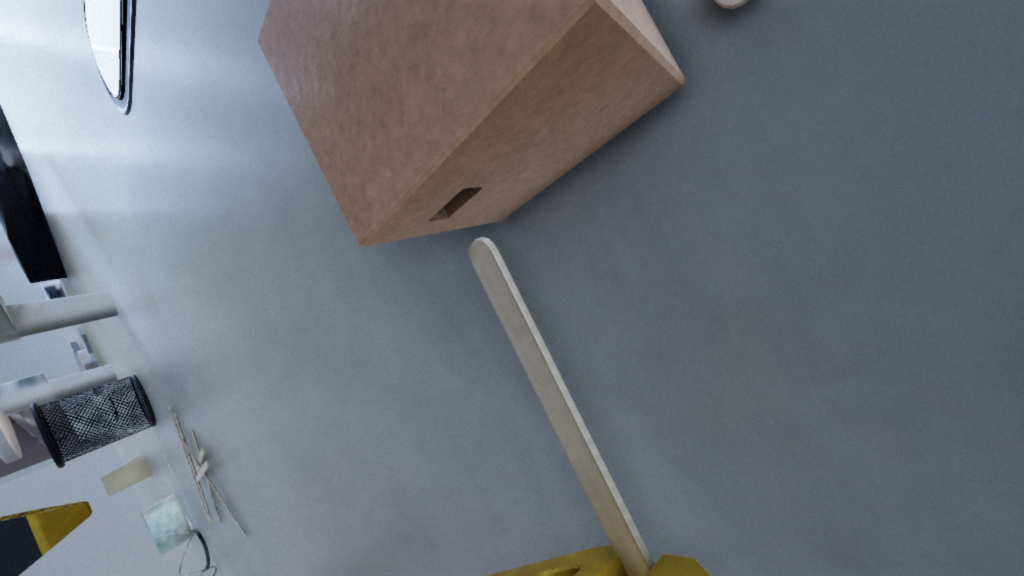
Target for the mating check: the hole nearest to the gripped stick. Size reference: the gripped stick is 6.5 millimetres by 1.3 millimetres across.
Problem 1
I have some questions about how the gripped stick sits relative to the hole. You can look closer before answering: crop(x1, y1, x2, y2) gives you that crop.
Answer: crop(230, 90, 610, 470)
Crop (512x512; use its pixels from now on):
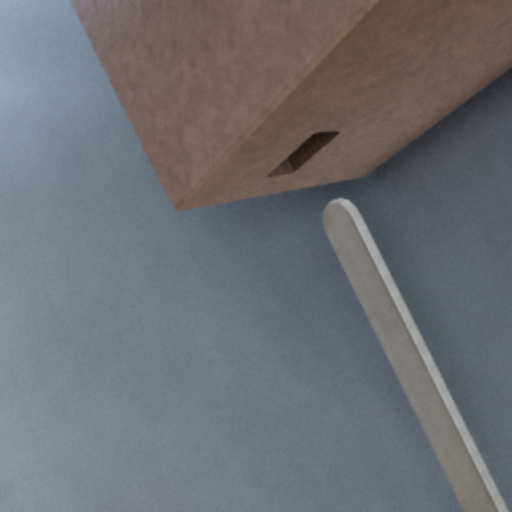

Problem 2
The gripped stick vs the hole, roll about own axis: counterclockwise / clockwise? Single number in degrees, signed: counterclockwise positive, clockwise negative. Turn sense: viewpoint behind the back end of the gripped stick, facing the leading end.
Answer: 17

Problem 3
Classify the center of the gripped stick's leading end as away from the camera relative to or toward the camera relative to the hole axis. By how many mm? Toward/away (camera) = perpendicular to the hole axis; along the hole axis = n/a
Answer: 4 mm toward

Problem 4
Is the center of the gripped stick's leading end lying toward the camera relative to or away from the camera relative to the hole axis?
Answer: Toward

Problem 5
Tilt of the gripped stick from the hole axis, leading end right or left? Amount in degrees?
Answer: 1° right

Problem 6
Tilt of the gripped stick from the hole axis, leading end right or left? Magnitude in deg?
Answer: 1° right
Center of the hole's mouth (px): (302, 154)
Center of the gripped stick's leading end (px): (331, 202)
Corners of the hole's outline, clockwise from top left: (265, 177), (314, 132), (342, 130), (292, 173)
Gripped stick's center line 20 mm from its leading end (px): (412, 366)
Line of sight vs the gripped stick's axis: 79°
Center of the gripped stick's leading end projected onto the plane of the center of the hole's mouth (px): (301, 143)
